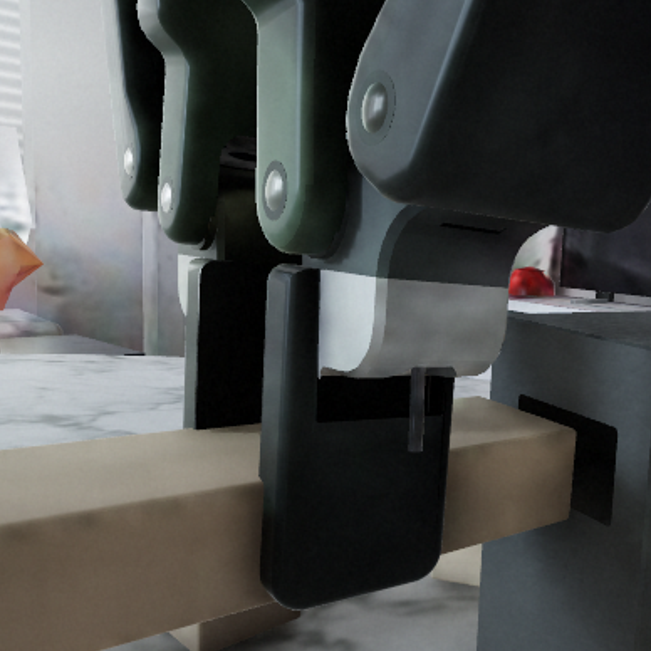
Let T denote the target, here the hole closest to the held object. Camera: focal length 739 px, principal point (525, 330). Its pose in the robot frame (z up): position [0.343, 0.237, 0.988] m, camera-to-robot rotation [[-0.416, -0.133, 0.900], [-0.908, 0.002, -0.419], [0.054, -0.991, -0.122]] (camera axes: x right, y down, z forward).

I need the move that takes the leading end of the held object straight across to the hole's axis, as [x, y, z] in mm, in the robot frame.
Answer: [-5.1, -1.0, 0.5]
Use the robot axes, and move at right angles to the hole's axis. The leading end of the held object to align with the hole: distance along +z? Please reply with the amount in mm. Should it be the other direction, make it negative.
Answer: 0.5
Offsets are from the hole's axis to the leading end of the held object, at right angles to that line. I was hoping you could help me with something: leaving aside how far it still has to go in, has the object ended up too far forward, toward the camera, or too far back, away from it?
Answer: back
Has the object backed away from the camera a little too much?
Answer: Yes
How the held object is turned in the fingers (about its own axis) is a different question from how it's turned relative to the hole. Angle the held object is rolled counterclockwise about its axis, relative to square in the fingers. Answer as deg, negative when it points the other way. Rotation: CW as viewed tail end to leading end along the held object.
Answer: -1.4
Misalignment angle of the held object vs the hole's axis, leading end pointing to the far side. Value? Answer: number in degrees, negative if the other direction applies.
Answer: 5.6
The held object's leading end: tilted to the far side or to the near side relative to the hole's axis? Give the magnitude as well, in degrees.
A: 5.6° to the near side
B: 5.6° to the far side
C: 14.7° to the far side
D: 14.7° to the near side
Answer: B
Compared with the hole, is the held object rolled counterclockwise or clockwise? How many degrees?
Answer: 0.9° clockwise
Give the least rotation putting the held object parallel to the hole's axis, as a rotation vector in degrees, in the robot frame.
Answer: [-1, 0, -6]
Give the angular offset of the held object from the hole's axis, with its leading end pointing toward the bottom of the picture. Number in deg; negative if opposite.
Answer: -1.5
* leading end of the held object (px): (522, 453)
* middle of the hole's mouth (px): (561, 455)
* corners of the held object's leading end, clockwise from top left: (479, 394), (579, 428), (571, 520), (474, 473)
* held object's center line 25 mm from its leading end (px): (392, 477)
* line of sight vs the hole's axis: 52.3°
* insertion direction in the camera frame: [0.81, -0.03, 0.59]
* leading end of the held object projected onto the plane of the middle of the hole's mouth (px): (541, 450)
